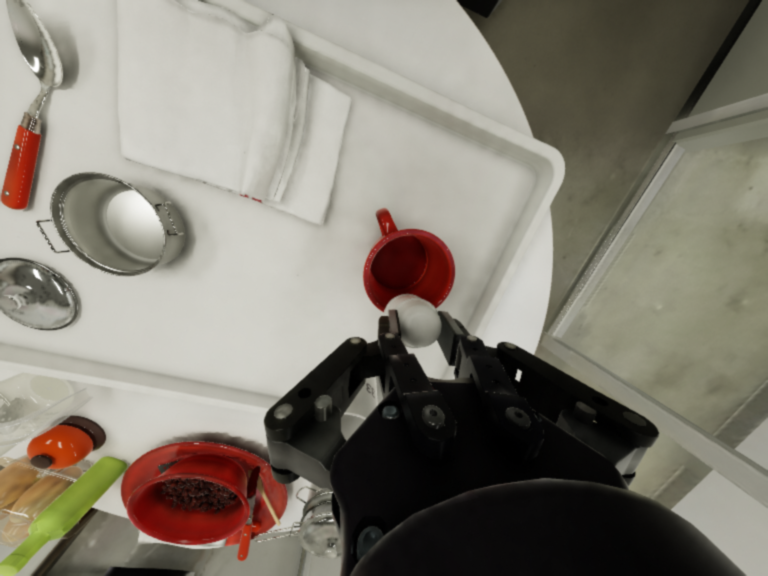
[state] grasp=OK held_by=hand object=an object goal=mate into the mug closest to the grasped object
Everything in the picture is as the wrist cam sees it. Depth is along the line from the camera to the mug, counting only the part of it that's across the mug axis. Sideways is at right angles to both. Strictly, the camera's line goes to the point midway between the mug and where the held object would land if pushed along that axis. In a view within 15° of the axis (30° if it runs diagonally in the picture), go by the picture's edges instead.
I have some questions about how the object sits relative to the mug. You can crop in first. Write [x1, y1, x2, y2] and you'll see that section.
[230, 200, 500, 470]
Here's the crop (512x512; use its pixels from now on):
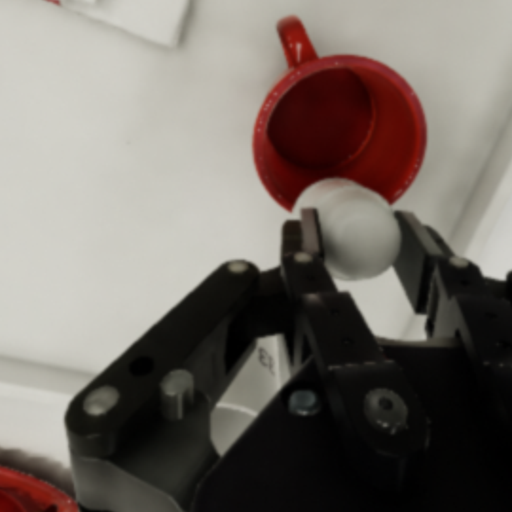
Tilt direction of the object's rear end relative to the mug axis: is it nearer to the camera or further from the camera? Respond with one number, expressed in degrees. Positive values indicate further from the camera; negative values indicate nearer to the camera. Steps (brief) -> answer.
Leading end at (335, 222)
50 mm back along its center line: (354, 233)
If it were straight, that would be at (358, 277)
The difference has a component of 36.0 px nearer to the camera
At about 2.22 px/mm, that's 36.0 / 2.22 = 16.2 mm
Its rear end leans asin(16.2 / 50) = 19° that way, so its leading end points further from the camera
=> -19
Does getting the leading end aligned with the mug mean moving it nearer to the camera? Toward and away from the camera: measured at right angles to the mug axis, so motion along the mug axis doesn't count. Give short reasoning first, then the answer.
Leading end at (335, 222), mug at (342, 146)
Gap along the axis ≈ 15.7 mm
Pushed straight in, it lands at (330, 210)
Its miss has a component of 51.1 px further from the camera
Scale that way ≈ 1.75 px/mm
Offset = 51.1 / 1.75 = 29.2 mm
=> yes
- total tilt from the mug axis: 21°
